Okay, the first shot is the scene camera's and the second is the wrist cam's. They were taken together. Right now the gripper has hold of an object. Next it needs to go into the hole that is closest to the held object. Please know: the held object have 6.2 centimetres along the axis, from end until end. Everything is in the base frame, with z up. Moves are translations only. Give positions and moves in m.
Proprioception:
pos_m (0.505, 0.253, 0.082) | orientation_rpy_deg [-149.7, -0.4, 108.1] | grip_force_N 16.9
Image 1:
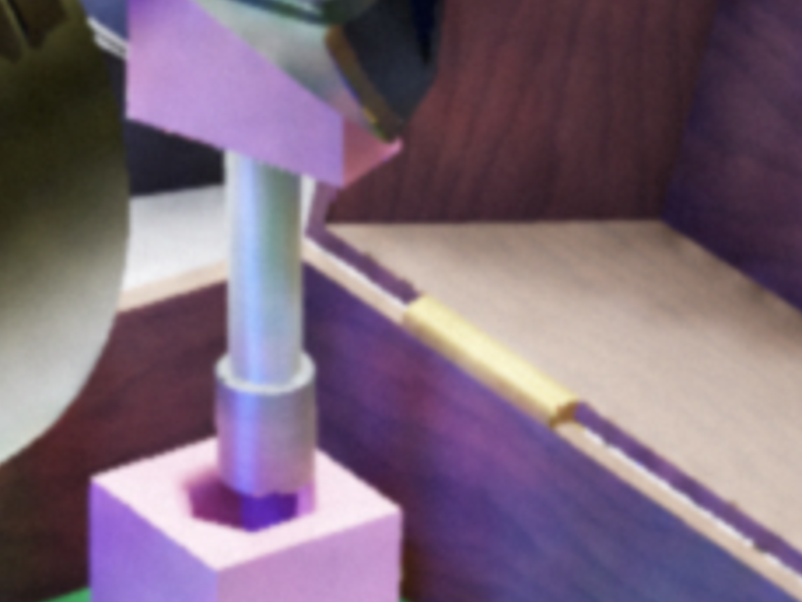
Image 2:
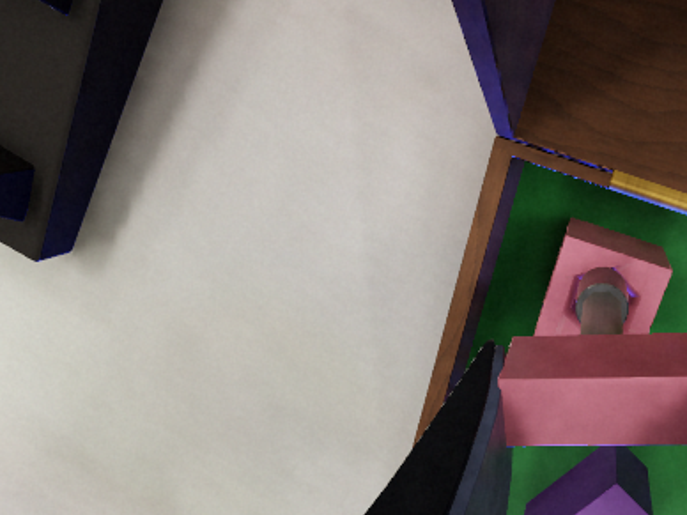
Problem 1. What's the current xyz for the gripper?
(0.505, 0.253, 0.082)

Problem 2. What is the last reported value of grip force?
16.9 N
